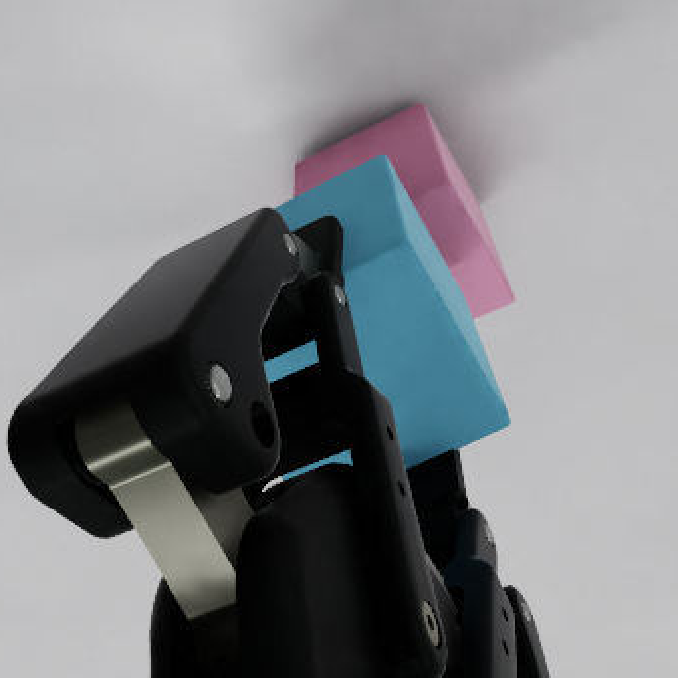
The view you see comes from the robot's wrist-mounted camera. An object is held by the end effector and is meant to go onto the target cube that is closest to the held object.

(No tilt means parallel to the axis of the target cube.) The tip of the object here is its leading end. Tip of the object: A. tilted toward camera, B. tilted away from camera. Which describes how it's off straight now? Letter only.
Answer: B
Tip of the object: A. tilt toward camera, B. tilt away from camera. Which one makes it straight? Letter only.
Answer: A
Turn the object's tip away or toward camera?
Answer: toward
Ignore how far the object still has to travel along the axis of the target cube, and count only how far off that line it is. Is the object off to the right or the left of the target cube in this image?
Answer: The left
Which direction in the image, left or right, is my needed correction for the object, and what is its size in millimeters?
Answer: Right, 20 mm
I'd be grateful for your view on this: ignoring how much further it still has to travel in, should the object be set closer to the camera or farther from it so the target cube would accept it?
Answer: farther
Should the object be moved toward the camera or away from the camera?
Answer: away from the camera
